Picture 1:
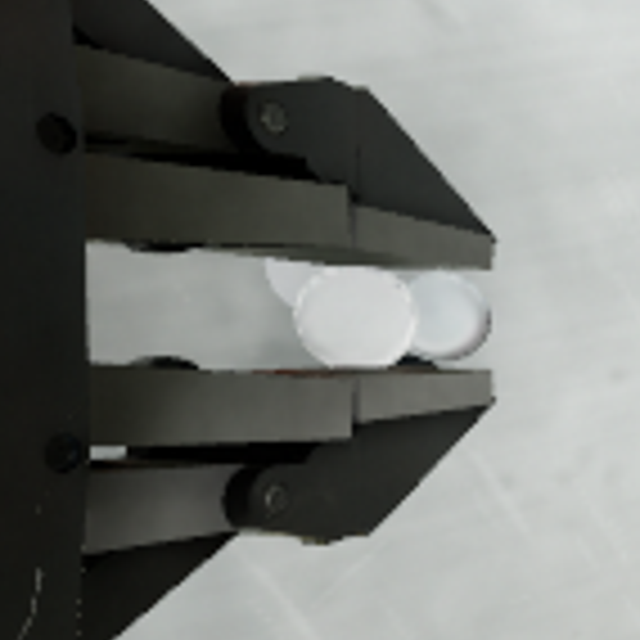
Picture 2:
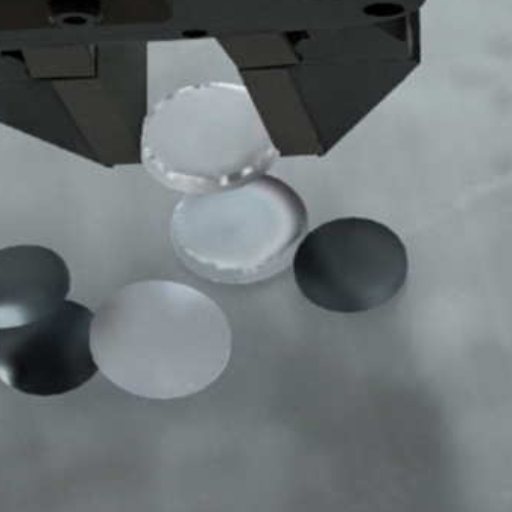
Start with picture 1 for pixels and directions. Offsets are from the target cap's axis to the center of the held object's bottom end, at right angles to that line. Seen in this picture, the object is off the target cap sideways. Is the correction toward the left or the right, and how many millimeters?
Toward the right, 10.4 mm
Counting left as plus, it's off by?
10.4 mm
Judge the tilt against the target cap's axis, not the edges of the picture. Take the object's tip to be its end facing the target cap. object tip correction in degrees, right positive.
4
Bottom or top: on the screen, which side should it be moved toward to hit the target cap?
bottom
